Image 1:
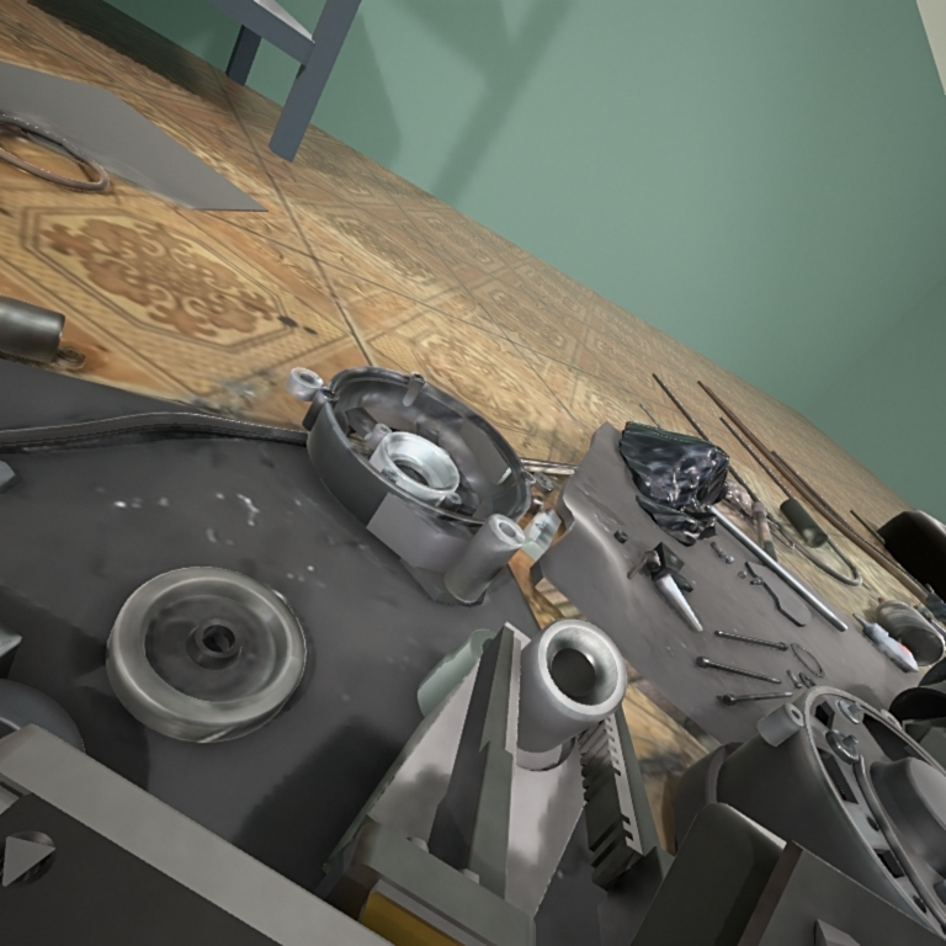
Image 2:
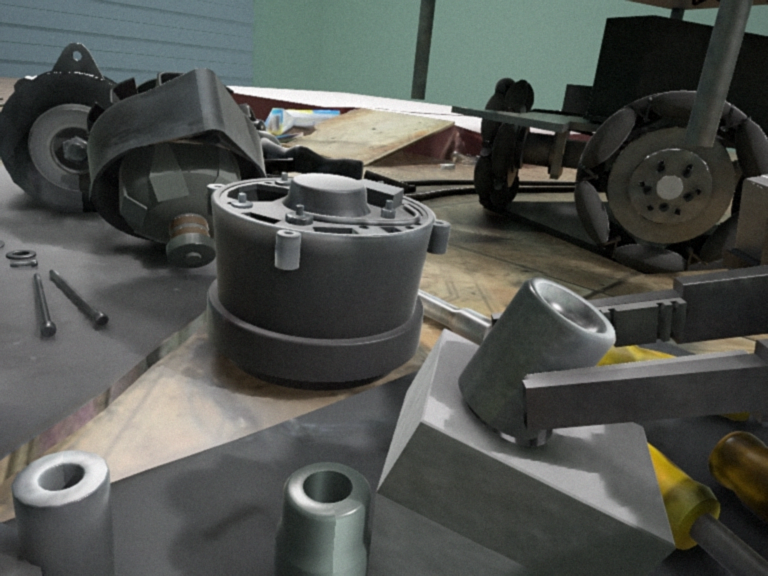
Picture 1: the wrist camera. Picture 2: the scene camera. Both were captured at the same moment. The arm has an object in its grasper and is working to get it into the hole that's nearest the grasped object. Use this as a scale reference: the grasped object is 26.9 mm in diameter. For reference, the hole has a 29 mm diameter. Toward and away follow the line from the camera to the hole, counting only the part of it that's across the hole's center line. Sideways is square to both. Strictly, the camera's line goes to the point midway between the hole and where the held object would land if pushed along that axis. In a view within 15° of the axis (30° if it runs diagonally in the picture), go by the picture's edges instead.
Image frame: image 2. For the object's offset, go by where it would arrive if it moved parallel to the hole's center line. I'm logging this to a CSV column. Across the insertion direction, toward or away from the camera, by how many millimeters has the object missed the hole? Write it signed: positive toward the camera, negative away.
3
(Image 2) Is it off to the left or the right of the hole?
left
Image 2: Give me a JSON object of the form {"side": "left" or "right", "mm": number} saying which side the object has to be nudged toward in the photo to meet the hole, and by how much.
{"side": "right", "mm": 2}
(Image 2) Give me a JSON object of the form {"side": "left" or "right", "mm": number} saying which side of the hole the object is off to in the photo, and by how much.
{"side": "left", "mm": 2}
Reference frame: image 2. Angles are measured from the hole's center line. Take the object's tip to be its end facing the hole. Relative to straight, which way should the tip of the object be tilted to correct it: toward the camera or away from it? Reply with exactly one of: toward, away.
away
